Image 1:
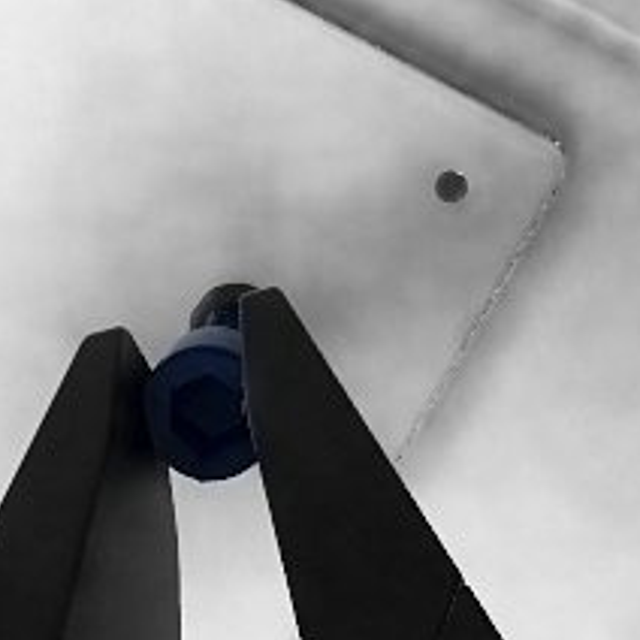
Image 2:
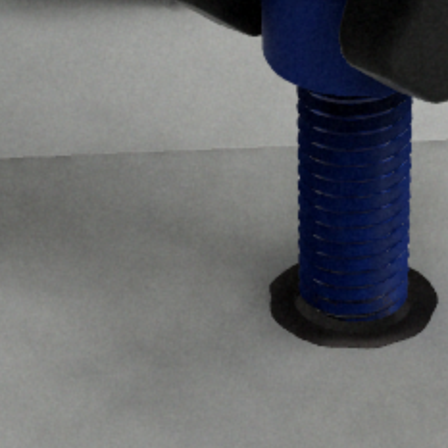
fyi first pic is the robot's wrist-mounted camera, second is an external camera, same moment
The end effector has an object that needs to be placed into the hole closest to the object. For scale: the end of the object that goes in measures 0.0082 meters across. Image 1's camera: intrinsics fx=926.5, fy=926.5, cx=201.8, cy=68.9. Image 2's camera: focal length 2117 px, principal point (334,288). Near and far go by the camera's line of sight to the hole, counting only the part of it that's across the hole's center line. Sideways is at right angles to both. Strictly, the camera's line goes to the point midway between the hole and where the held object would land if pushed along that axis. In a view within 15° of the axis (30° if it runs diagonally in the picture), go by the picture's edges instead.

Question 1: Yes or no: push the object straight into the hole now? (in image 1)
Yes. It's lined up and straight, so guide it straight in.
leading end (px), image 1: (240,337)
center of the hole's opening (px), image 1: (239,335)
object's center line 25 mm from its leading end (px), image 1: (211,402)
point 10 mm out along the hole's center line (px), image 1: (229,360)
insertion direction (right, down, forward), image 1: [0.15, 0.00, 0.99]
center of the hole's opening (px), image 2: (353,298)
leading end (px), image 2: (353,293)
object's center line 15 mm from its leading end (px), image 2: (354,119)
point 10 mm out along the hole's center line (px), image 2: (357,183)
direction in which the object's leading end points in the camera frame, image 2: [0.00, 0.82, 0.57]
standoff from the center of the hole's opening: 0 mm
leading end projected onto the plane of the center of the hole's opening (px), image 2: (353,296)
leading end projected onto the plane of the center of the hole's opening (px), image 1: (241,336)
